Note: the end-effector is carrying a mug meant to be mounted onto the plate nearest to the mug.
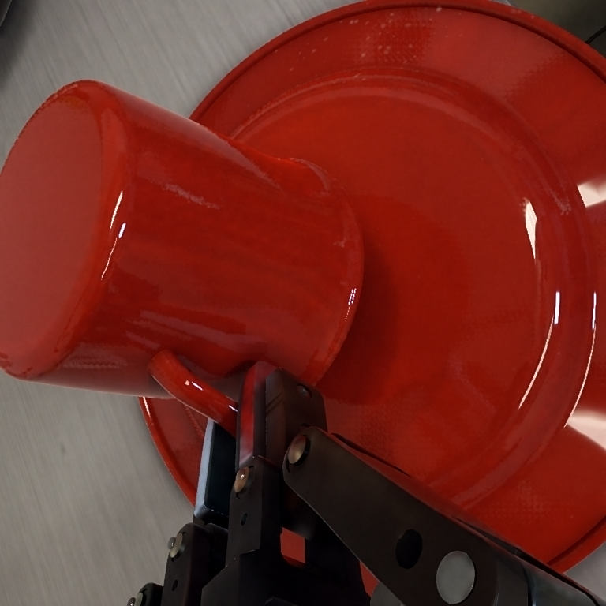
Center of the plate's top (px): (325, 295)
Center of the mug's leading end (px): (262, 286)
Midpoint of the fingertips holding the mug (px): (264, 402)
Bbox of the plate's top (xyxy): [189, 120, 509, 476]
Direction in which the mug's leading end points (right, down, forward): [0.67, 0.18, 0.71]
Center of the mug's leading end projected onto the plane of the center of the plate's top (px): (312, 293)
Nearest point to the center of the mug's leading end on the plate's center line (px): (276, 288)
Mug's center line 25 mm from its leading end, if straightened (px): (218, 280)

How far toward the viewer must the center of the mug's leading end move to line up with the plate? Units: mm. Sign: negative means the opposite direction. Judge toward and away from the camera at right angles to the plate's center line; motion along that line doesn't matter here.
6.3

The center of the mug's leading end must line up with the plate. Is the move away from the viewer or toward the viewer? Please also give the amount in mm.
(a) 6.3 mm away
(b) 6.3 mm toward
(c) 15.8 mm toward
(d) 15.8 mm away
b

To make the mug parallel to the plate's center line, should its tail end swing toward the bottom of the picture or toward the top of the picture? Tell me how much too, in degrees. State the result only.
6 degrees down

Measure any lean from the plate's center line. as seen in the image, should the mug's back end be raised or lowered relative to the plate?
it should be lowered.

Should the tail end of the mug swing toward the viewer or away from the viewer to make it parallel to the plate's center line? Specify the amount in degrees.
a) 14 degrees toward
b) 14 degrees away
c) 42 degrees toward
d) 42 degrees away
a

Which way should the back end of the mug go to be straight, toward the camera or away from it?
Toward the camera, by 14°.
